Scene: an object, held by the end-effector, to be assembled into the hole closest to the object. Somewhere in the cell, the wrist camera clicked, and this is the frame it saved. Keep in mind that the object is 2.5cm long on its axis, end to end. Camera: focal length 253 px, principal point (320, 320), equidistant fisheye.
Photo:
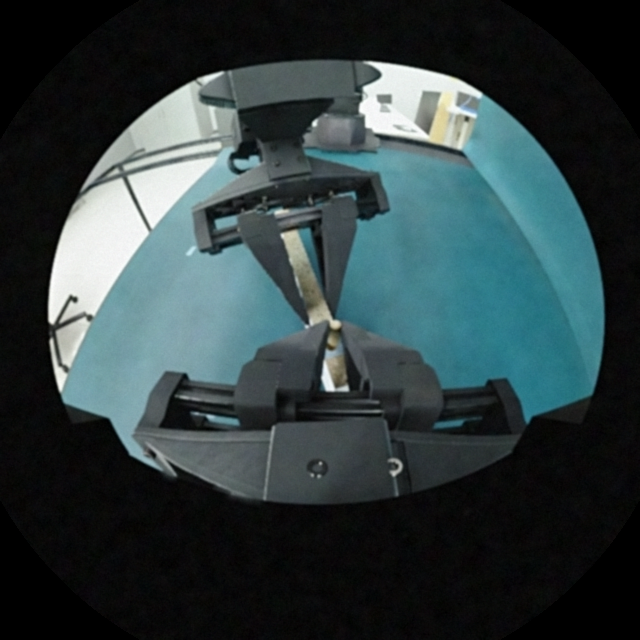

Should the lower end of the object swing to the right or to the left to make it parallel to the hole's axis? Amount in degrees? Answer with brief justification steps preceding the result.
Lower end at (334, 342)
20 mm back along its center line: (335, 328)
If it were straight, that would be at (335, 328)
The difference has a component of 0.2 px to the right
At about 1.52 px/mm, that's 0.2 / 1.52 = 0.1 mm
Its top leans asin(0.1 / 20) = 0° that way
Final answer: 0°

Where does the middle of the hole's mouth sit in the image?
(331, 346)

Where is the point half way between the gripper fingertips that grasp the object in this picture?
(335, 323)

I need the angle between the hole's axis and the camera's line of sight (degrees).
27°

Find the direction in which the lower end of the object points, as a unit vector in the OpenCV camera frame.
[0.00, 0.53, 0.85]

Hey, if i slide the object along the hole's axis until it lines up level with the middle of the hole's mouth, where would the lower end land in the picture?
(333, 345)
